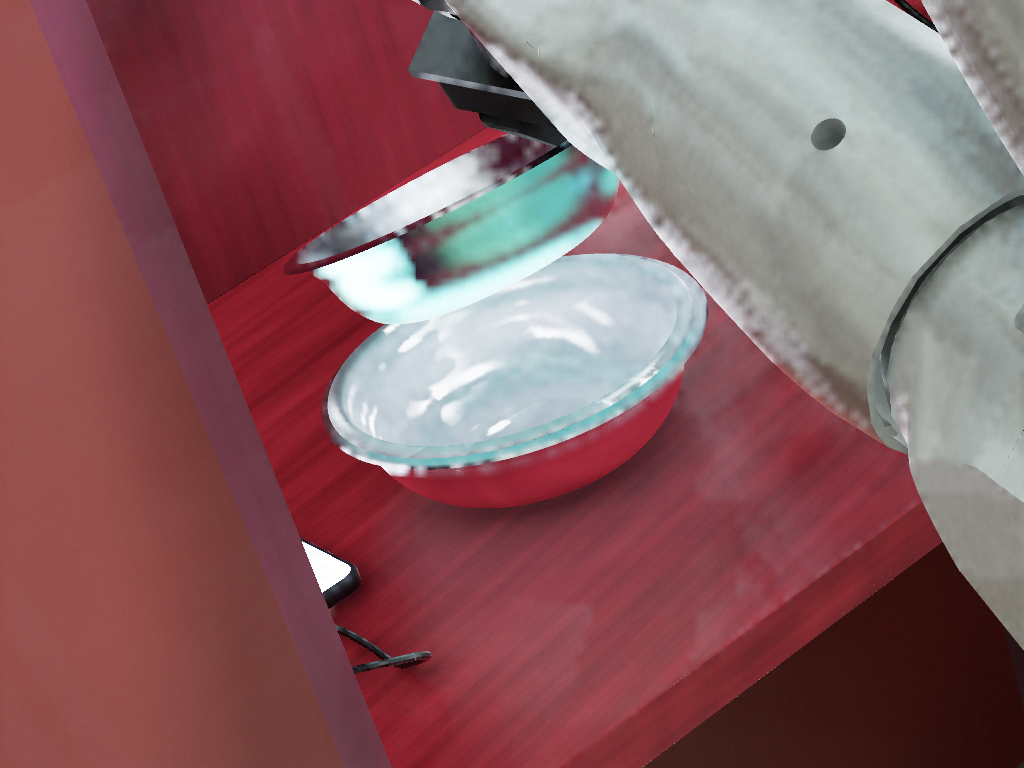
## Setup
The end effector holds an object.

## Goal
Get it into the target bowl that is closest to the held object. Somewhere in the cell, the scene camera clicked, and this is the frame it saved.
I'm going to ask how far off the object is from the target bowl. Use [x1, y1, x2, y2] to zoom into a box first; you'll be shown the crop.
[180, 40, 780, 640]
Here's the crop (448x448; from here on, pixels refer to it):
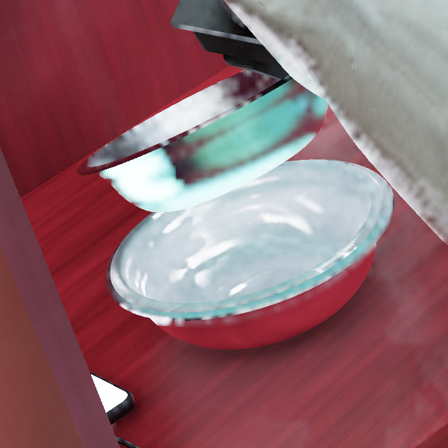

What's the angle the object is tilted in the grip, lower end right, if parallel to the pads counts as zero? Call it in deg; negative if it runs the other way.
30

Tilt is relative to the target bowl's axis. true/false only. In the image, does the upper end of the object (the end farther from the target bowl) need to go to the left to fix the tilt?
false

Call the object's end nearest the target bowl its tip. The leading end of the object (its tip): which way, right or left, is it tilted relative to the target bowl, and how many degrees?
Right, 8°

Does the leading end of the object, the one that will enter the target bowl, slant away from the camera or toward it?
toward

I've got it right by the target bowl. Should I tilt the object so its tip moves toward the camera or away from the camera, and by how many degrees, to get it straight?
Tip away from the camera, 16°

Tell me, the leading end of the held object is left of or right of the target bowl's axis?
right

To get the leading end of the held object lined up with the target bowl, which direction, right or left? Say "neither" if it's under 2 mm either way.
left
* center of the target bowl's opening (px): [244, 230]
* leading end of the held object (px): [239, 173]
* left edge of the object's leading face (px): [164, 211]
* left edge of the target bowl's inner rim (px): [121, 271]
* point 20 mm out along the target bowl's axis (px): [235, 202]
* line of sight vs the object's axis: 81°
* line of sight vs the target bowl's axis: 64°
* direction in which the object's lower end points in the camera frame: [0.44, 0.87, 0.19]
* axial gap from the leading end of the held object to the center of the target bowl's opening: 38.0 mm
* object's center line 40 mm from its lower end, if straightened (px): [220, 116]
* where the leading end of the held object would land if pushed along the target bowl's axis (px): [257, 226]
